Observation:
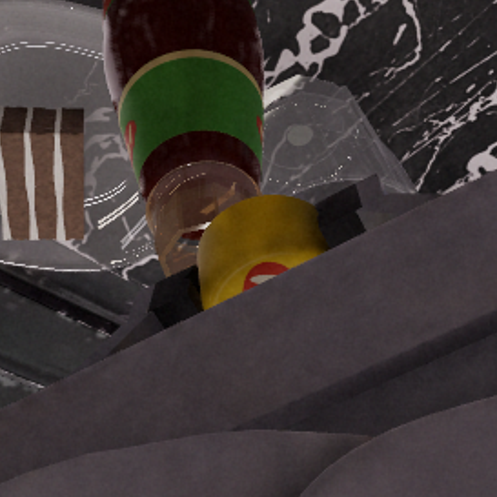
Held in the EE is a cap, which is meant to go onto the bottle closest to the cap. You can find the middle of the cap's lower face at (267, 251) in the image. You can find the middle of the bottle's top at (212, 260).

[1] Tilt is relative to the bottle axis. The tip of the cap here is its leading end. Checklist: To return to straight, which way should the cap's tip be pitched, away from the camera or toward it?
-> The tip should be pitched 5° toward the camera.

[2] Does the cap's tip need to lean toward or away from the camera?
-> It needs to lean toward the camera.

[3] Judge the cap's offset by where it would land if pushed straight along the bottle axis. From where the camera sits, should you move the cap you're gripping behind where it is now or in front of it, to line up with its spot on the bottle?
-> Behind

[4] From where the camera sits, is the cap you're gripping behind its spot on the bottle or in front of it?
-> In front

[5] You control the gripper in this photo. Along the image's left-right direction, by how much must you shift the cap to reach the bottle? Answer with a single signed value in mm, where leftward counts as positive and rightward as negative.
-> +12.9 mm
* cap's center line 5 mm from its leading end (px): (270, 265)
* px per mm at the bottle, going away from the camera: 3.0
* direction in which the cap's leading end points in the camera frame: [-0.11, -0.58, 0.81]
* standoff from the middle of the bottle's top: 0.0109 m
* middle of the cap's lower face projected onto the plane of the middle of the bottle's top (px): (260, 219)
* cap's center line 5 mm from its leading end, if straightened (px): (270, 267)
